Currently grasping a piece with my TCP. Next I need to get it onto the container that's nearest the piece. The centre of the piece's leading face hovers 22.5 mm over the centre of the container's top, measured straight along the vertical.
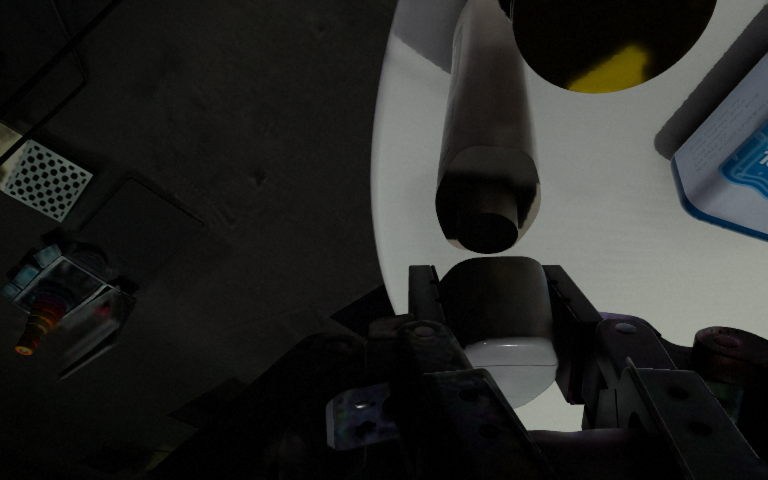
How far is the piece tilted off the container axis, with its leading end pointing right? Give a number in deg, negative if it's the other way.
-8

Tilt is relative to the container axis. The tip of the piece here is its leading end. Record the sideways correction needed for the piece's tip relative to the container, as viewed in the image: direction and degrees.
Right, 8°

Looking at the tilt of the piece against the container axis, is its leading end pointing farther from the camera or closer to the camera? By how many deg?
closer, 7 degrees

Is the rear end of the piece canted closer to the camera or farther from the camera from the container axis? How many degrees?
farther, 7 degrees

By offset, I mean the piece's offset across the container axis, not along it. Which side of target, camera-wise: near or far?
Far.

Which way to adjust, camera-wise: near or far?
Near.
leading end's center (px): (487, 301)
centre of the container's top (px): (487, 234)
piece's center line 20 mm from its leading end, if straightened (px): (486, 366)
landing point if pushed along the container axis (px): (487, 240)
